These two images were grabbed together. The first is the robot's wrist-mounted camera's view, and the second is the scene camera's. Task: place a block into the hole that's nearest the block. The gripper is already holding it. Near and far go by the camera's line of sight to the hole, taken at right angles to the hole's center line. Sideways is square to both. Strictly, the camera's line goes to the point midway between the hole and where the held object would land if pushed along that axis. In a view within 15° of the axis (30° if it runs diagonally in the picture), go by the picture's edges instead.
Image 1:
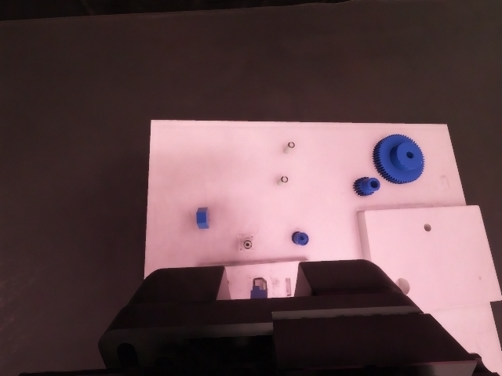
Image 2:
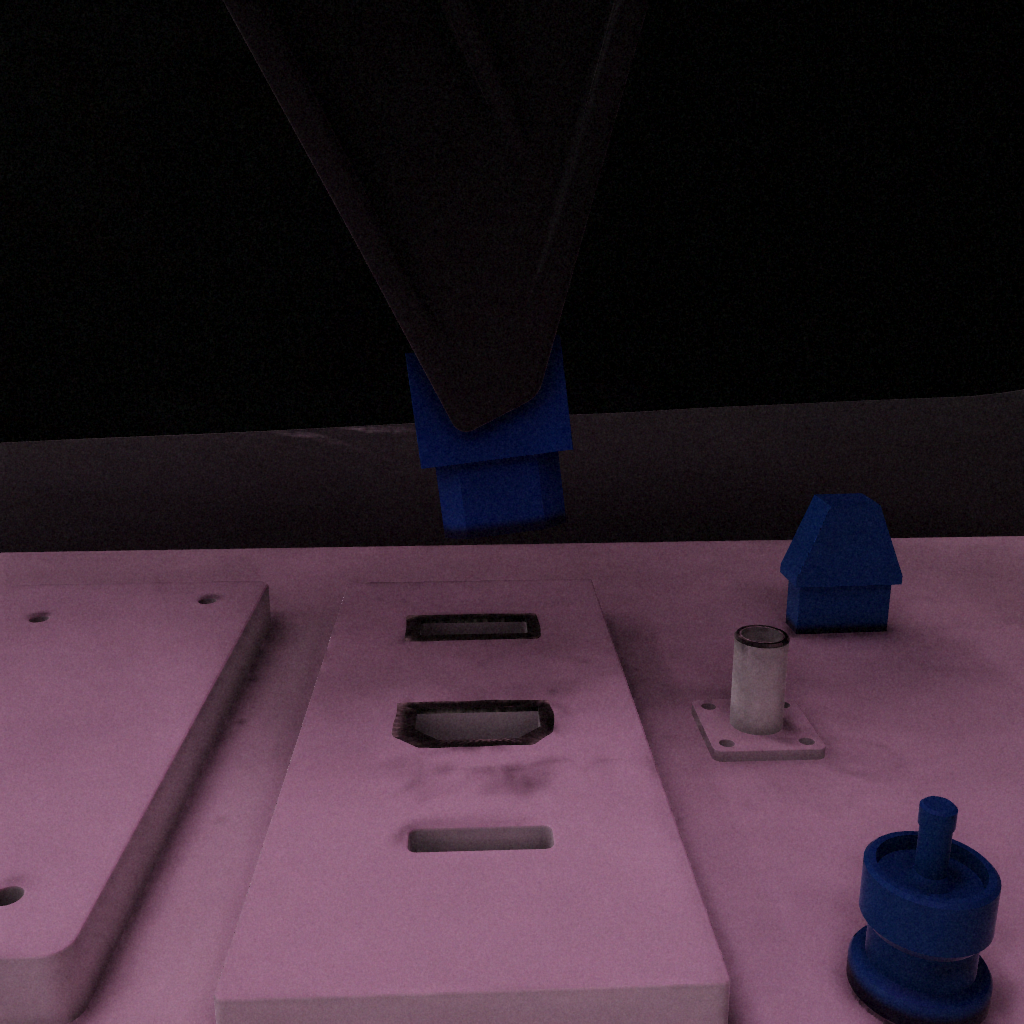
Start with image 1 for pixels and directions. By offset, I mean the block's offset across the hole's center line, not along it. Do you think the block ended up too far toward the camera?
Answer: Yes

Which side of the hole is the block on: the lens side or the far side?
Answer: the lens side

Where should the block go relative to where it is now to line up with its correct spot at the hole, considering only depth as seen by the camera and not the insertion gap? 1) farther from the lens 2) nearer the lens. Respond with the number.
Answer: 1

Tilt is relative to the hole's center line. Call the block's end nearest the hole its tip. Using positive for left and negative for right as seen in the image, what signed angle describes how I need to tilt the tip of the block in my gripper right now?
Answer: 9°

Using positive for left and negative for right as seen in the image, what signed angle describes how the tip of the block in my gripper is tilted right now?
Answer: -9°

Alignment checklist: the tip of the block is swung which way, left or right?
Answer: right

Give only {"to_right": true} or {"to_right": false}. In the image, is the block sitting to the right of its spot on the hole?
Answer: {"to_right": false}

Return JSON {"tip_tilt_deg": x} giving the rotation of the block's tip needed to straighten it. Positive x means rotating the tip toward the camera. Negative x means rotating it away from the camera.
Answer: {"tip_tilt_deg": -4}
